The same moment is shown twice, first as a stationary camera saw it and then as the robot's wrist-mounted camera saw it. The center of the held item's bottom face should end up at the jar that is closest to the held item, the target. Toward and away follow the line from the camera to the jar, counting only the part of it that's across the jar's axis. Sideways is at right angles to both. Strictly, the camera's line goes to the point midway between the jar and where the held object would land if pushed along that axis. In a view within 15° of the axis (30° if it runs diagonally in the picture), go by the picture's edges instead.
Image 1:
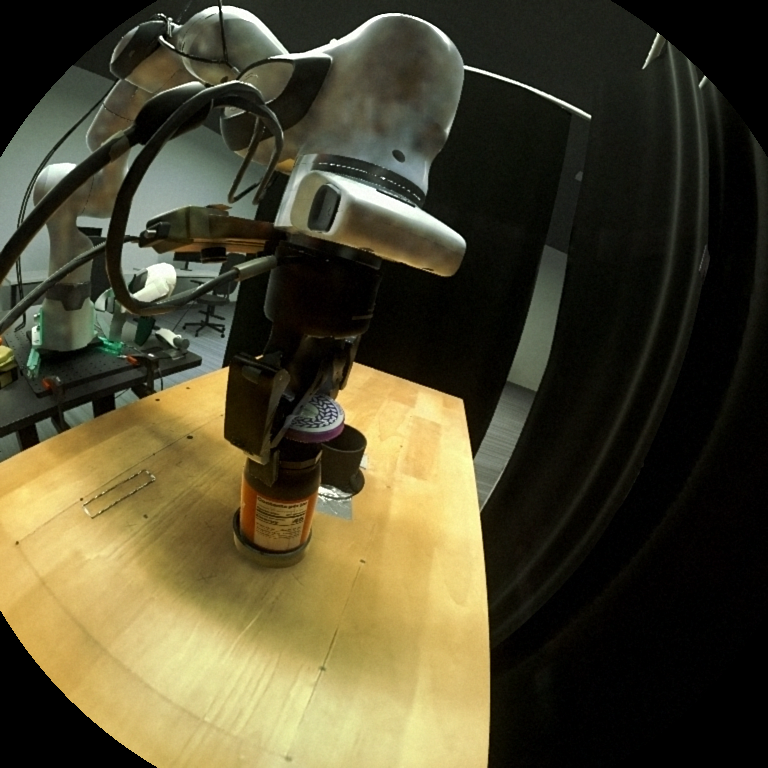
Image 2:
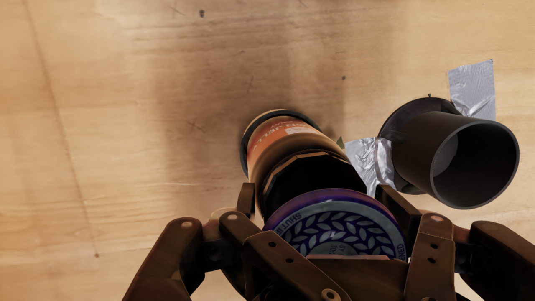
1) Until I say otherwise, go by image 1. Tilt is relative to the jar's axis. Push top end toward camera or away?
away

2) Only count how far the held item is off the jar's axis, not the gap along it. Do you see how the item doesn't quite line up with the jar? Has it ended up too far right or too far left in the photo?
It's ended up too far right.

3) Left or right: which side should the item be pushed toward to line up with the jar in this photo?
left

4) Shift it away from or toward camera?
Away
